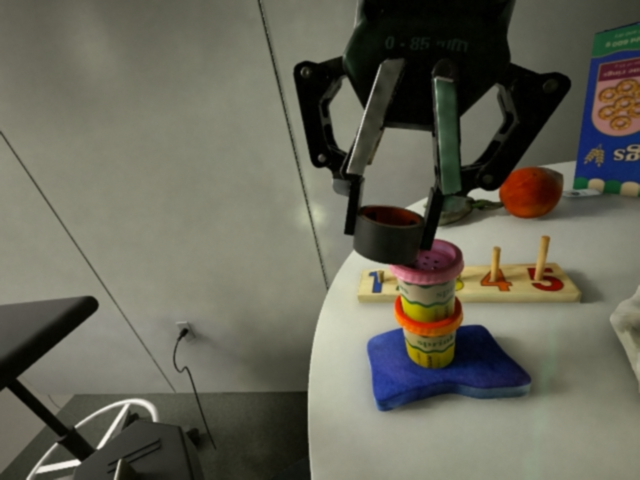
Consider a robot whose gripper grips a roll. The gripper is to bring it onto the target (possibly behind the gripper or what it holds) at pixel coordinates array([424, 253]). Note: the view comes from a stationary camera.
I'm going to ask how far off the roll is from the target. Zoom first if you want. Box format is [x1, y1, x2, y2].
[250, 150, 520, 420]
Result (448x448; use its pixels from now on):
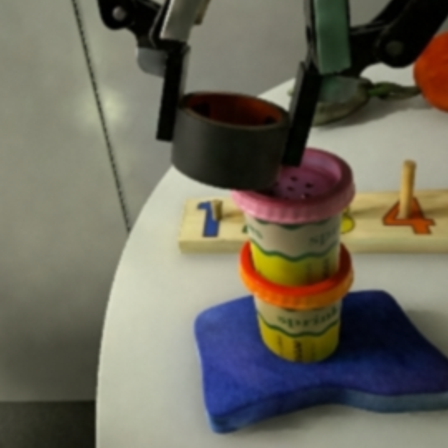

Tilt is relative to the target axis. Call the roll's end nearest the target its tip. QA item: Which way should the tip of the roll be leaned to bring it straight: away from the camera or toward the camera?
The tip should be leaned 5° away from the camera.

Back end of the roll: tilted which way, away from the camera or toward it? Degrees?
Away from the camera, 5°

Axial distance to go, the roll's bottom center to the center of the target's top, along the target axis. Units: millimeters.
10.4 mm

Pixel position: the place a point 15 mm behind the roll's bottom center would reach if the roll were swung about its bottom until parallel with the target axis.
(219,133)

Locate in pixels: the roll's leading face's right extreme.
(279,173)

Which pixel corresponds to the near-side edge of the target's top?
(296,204)

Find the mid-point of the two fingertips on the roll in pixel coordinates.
(225,150)

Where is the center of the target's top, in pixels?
(289,171)

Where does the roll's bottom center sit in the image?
(223,164)

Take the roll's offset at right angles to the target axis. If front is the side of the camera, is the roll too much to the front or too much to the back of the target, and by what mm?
Too much to the front, 7.3 mm.

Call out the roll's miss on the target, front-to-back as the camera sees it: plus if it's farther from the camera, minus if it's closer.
-7.3 mm

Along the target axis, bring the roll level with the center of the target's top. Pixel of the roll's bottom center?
(225,184)

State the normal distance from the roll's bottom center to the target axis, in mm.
28.1 mm
